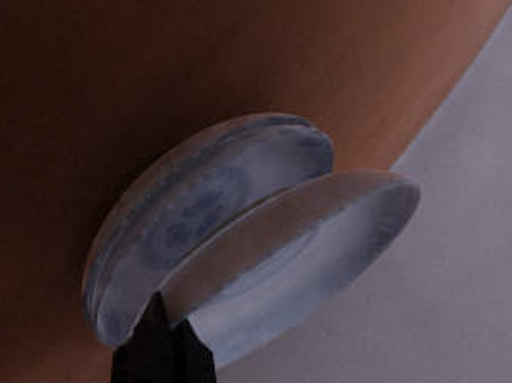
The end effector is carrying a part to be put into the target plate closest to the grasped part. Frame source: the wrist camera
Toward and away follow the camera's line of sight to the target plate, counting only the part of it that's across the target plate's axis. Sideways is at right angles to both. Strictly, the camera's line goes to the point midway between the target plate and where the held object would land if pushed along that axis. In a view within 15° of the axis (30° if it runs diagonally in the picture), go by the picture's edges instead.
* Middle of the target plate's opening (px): (229, 256)
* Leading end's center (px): (250, 253)
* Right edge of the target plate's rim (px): (332, 158)
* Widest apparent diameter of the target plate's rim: 298 px
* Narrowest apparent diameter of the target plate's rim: 110 px
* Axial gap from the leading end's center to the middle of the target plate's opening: 14.7 mm
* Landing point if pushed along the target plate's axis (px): (235, 236)

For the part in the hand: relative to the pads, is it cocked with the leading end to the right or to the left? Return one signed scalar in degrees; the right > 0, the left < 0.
-37

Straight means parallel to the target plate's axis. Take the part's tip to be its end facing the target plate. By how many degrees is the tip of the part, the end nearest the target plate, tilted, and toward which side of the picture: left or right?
8° to the right

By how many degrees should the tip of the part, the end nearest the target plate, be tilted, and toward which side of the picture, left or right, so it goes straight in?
8° to the left

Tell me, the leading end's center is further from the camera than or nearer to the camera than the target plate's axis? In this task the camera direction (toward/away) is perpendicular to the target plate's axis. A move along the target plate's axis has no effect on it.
Nearer
